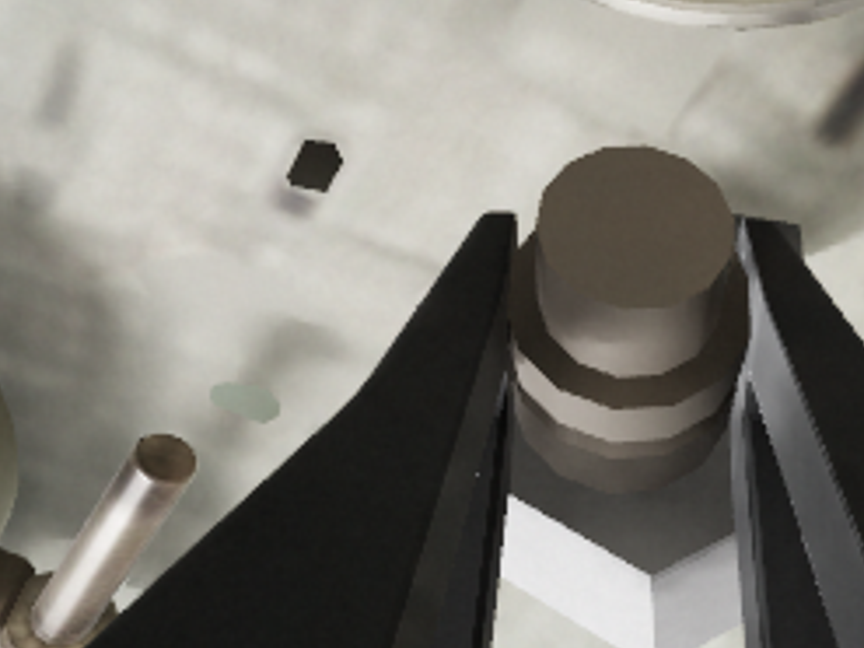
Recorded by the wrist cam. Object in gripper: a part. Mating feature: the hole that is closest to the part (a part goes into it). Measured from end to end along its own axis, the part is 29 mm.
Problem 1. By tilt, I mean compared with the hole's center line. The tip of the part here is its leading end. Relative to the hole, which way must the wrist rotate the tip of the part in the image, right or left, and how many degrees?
Right, 5 degrees
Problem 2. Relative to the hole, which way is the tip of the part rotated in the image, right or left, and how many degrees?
Left, 5 degrees
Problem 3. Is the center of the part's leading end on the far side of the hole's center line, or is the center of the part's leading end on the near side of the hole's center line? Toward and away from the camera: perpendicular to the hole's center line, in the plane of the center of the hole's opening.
Near side
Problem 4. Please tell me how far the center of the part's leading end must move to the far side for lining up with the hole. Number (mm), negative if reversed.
2.2
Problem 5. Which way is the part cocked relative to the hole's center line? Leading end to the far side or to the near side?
Far side
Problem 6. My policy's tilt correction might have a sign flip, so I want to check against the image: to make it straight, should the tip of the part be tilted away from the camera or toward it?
The tip should be tilted toward the camera.
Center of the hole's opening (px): (656, 389)
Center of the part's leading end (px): (621, 388)
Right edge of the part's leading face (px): (731, 386)
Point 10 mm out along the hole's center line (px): (654, 333)
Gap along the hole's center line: 4.0 mm
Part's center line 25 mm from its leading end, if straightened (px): (608, 226)
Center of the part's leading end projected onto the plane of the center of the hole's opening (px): (623, 410)
